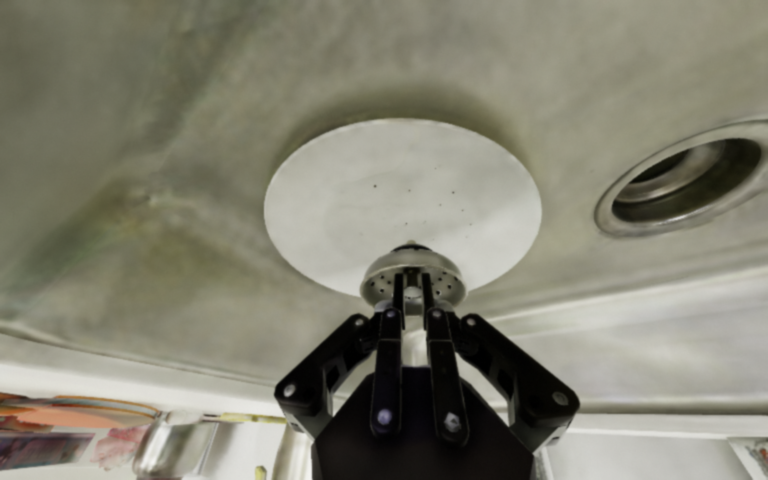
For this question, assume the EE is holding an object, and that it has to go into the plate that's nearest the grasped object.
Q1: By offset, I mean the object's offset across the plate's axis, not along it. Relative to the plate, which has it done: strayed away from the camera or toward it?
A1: toward
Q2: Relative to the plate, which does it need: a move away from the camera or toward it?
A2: away
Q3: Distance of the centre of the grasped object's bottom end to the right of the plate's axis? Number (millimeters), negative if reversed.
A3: +8.4
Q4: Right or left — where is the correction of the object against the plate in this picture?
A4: Left
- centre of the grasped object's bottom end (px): [411, 241]
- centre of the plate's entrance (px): [401, 246]
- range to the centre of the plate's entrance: 22.8 cm
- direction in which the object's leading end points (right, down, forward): [0.05, -0.77, 0.64]
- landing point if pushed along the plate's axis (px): [411, 239]
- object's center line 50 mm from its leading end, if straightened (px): [411, 294]
